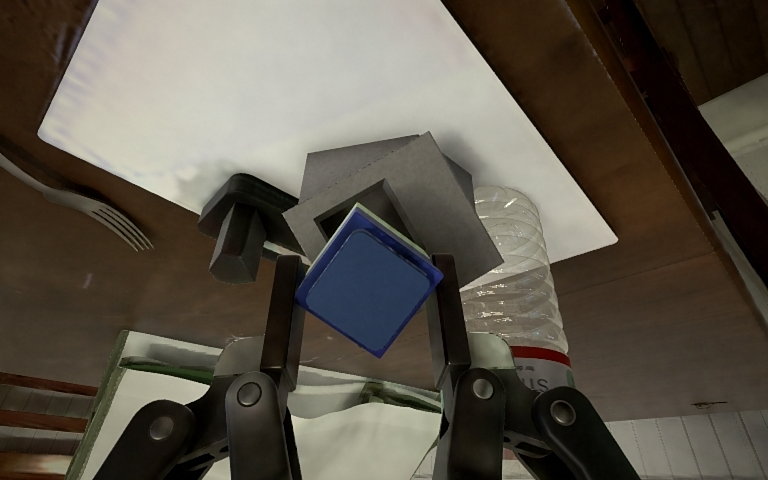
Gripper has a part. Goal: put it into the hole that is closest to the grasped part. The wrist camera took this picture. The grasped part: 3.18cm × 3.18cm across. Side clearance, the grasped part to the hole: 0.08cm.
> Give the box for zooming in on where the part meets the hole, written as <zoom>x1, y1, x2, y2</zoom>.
<zoom>240, 100, 540, 400</zoom>
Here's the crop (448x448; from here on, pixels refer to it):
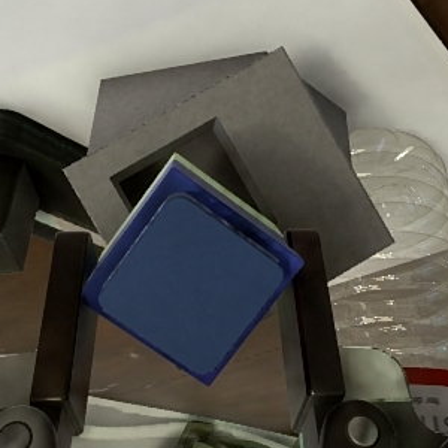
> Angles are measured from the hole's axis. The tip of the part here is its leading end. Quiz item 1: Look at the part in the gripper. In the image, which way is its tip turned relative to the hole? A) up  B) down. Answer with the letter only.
A
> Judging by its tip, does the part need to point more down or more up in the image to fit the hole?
down
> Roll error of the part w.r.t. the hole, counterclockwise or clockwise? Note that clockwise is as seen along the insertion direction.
Counterclockwise
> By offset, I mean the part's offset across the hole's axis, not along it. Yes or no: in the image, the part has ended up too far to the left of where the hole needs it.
Yes
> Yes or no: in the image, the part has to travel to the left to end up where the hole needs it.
No
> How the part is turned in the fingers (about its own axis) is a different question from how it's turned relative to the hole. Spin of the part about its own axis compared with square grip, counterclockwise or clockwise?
Clockwise
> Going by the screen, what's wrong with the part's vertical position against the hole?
It's low
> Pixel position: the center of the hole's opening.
(194, 200)
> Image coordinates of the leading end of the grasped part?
(189, 238)
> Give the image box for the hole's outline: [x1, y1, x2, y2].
[108, 116, 278, 285]
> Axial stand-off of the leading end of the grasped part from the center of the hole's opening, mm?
Unclear when looking along the axis: about 0 to 14 mm. A look from the side would settle it.
